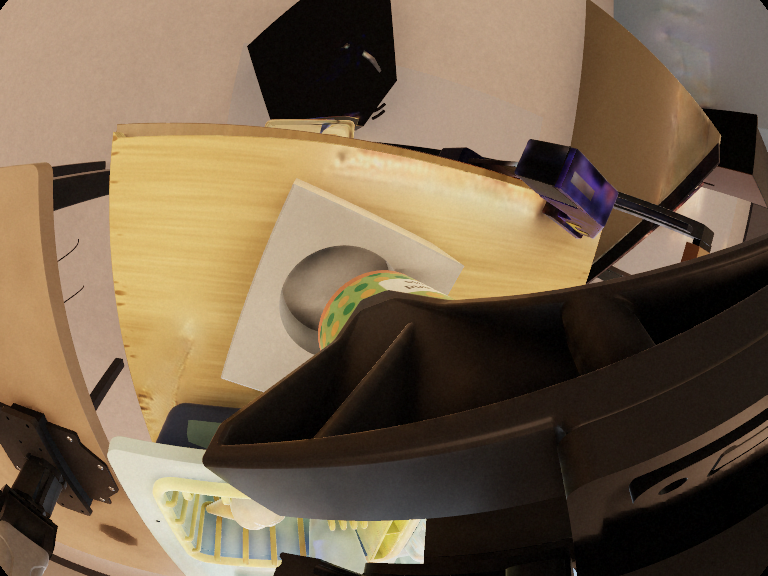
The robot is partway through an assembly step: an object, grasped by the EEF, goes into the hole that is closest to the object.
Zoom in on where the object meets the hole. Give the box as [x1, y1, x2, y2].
[220, 140, 540, 460]
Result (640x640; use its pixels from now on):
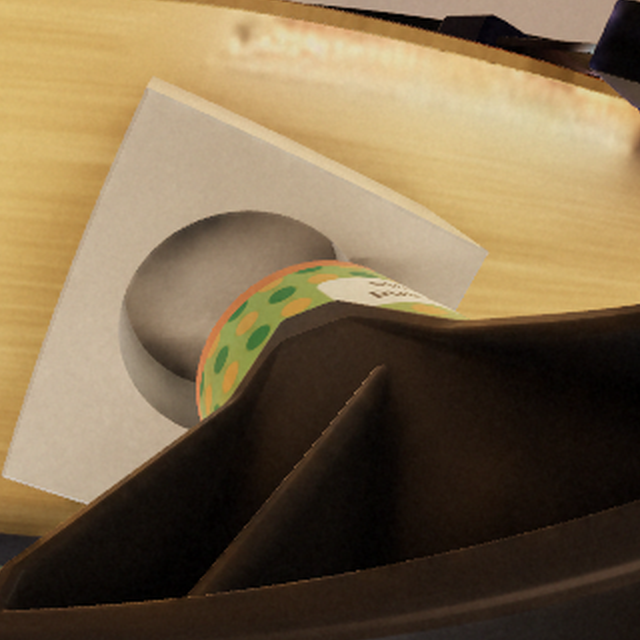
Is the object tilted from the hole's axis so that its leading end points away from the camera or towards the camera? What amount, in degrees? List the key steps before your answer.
Leading end at (317, 380)
10 mm back along its center line: (332, 396)
If it were straight, that would be at (327, 401)
The difference has a component of 2.3 px towards the camera
At about 3.56 px/mm, that's 2.3 / 3.56 = 0.6 mm
Its back end leans asin(0.6 / 10) = 3° that way, so its leading end points away from the camera
=> away, 3 degrees
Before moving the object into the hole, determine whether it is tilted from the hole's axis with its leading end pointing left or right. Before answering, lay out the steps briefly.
Leading end at (317, 380)
10 mm back along its center line: (332, 396)
If it were straight, that would be at (327, 401)
The difference has a component of 6.4 px right
At about 4.31 px/mm, that's 6.4 / 4.31 = 1.5 mm
Its back end leans asin(1.5 / 10) = 9° that way, so its leading end points left
=> left
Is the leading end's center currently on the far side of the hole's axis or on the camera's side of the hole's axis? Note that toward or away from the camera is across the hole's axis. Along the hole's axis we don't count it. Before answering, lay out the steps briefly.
Leading end at (317, 380), hole at (245, 333)
Gap along the axis ≈ 12.0 mm
Pushed straight in, it lands at (307, 358)
Its miss has a component of 44.7 px away from the camera
Scale that way ≈ 3.44 px/mm
Offset = 44.7 / 3.44 = 13.0 mm
=> far side
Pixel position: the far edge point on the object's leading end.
(351, 472)
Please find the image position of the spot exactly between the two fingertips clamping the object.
(389, 432)
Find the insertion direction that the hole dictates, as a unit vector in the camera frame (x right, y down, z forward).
[-0.23, -0.37, 0.90]
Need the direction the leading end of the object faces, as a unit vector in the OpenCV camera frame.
[-0.35, -0.26, 0.90]
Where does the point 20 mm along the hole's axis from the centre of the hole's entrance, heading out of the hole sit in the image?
(255, 371)
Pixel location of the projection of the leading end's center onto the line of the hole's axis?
(251, 355)
